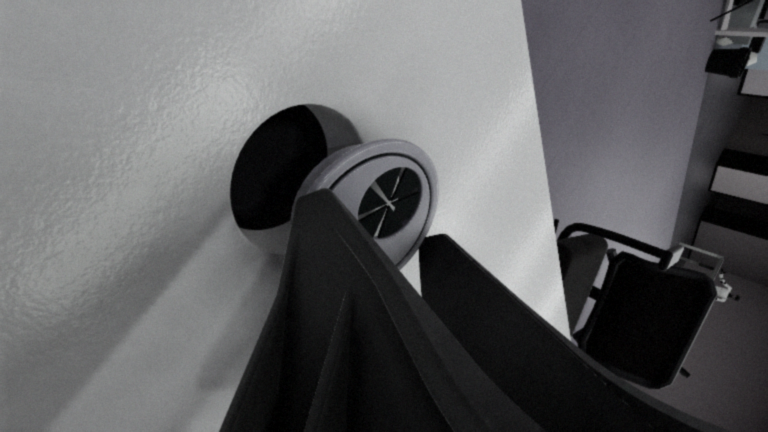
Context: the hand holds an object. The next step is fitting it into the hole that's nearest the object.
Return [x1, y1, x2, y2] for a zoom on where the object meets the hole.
[150, 0, 520, 370]
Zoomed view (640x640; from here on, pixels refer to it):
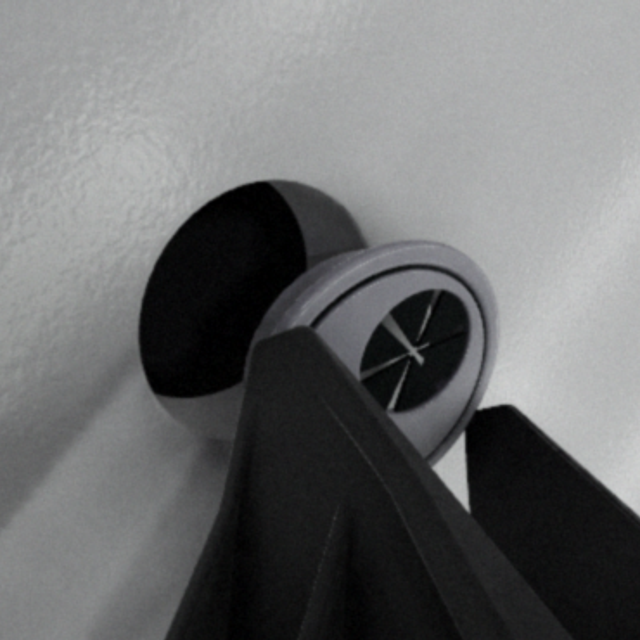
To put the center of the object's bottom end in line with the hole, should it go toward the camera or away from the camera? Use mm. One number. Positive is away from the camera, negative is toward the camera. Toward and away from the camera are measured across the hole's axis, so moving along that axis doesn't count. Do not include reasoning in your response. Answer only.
-17.6
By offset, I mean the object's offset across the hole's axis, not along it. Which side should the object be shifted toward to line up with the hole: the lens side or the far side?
the lens side
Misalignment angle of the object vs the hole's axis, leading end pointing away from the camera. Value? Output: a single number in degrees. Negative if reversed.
0.9
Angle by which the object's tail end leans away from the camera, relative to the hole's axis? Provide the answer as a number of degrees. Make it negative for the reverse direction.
-0.9
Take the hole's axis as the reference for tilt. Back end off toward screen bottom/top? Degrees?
Toward screen bottom, 8.1°
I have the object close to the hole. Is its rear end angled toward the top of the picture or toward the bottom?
Bottom
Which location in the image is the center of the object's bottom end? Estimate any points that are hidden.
[346, 357]
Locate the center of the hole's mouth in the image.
[271, 318]
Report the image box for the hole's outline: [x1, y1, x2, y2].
[140, 180, 373, 442]
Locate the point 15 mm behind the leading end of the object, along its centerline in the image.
[389, 391]
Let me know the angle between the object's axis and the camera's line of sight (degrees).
45.0°
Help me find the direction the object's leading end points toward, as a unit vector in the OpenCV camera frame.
[-0.61, -0.46, 0.65]
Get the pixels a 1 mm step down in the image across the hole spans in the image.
5.2
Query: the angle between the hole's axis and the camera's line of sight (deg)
38.4°
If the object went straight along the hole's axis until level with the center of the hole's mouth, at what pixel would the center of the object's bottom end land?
[330, 348]
